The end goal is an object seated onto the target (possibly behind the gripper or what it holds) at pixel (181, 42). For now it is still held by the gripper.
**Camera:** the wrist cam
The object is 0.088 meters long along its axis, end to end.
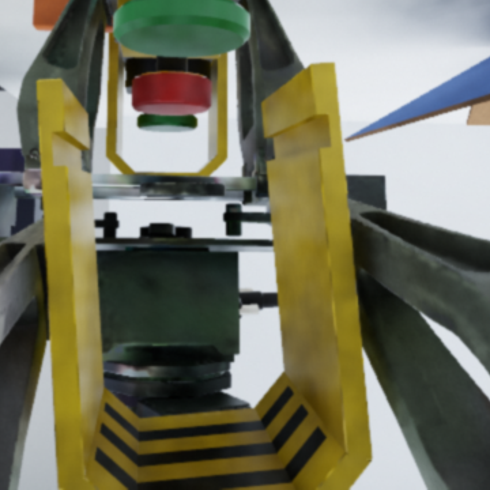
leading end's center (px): (180, 92)
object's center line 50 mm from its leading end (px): (195, 305)
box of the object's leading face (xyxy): [36, 61, 335, 114]
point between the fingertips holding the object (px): (190, 242)
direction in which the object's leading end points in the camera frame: [-0.07, -0.99, 0.08]
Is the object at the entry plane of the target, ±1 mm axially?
no
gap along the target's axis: 11 mm
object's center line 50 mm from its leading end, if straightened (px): (177, 307)
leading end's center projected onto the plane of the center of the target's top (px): (180, 46)
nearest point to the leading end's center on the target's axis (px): (180, 89)
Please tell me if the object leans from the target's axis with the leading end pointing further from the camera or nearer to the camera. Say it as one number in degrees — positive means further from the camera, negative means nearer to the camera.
-1
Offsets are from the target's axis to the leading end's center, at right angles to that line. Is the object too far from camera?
Yes
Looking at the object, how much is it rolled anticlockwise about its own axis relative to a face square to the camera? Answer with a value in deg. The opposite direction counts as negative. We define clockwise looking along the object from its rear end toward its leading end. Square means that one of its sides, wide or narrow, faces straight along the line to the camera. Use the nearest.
-4
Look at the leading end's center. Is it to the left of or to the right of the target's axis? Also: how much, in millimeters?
0 mm
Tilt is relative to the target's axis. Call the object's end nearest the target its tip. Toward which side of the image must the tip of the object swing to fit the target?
Right
